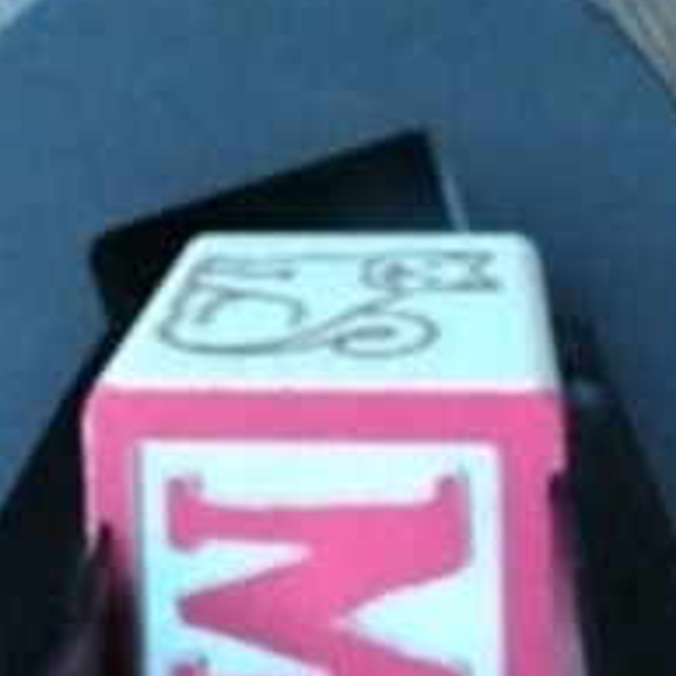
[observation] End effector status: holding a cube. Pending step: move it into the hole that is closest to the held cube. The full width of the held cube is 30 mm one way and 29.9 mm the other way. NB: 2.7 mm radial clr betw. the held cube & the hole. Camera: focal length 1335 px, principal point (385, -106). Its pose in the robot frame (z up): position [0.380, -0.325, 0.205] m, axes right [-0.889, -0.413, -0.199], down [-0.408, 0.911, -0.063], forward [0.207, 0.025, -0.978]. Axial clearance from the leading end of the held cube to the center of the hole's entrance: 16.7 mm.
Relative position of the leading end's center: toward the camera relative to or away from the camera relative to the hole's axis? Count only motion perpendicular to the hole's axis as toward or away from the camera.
toward
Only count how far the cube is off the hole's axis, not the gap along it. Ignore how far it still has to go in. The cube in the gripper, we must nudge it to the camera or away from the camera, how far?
Away from the camera, 1.3 mm.
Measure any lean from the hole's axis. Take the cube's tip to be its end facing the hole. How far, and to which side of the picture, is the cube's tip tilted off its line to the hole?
10° to the right
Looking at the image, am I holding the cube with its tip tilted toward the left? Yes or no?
No
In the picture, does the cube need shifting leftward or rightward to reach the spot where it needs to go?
It needs shifting leftward.
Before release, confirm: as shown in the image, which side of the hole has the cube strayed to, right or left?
Right
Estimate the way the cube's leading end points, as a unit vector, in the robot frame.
[0.17, -0.05, -0.98]
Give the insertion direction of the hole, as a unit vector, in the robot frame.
[0.34, 0.00, -0.94]
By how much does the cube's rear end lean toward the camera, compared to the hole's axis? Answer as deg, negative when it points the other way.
3
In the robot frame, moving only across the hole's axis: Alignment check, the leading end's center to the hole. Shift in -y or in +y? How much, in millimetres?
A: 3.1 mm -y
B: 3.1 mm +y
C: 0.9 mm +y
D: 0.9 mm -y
B
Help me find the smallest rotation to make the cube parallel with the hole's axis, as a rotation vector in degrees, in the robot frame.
[3, -10, 1]
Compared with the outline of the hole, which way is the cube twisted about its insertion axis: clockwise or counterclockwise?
It's twisted clockwise.
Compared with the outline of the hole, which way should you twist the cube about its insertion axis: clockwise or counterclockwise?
Twist it counterclockwise.
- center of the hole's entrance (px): (313, 349)
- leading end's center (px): (364, 407)
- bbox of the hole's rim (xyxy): [79, 121, 536, 574]
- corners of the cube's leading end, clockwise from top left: (184, 233), (539, 233), (544, 581), (194, 576)
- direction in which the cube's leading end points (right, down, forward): [0.06, -0.05, 1.00]
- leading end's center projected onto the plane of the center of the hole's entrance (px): (348, 328)
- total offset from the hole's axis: 3.8 mm
